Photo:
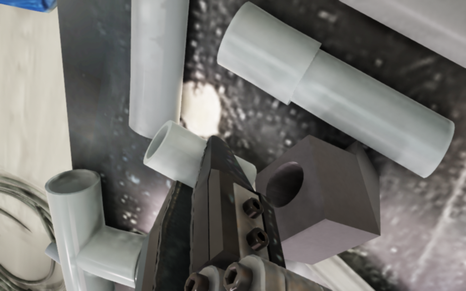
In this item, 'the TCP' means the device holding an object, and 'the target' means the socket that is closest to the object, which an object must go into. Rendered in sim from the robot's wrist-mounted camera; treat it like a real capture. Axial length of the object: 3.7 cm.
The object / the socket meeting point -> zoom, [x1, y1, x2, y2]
[120, 41, 370, 291]
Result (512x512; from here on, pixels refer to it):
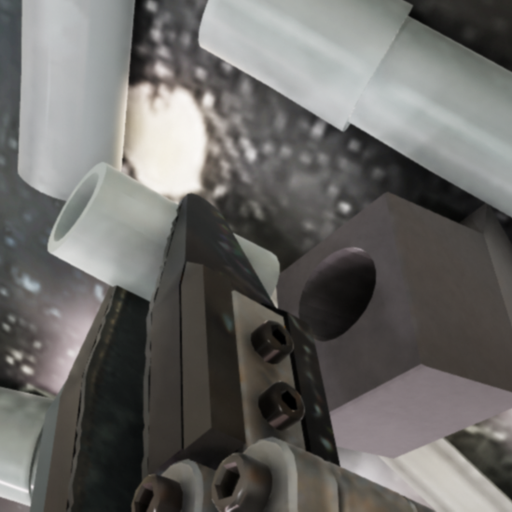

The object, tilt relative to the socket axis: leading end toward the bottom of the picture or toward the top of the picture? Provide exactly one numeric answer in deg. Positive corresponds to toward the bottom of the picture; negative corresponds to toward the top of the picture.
9

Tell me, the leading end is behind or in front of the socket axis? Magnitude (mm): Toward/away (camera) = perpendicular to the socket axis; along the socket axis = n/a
2.5 mm behind

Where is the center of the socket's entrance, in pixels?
(335, 293)

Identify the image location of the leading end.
(242, 292)

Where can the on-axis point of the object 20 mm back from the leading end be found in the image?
(157, 248)

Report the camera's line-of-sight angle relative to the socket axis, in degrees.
52

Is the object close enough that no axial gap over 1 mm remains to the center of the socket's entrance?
no

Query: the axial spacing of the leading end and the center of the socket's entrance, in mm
19.3

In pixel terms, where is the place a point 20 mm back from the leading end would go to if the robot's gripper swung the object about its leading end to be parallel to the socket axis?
(151, 263)

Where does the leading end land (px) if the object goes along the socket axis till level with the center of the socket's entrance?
(319, 317)

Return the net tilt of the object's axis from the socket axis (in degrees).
9
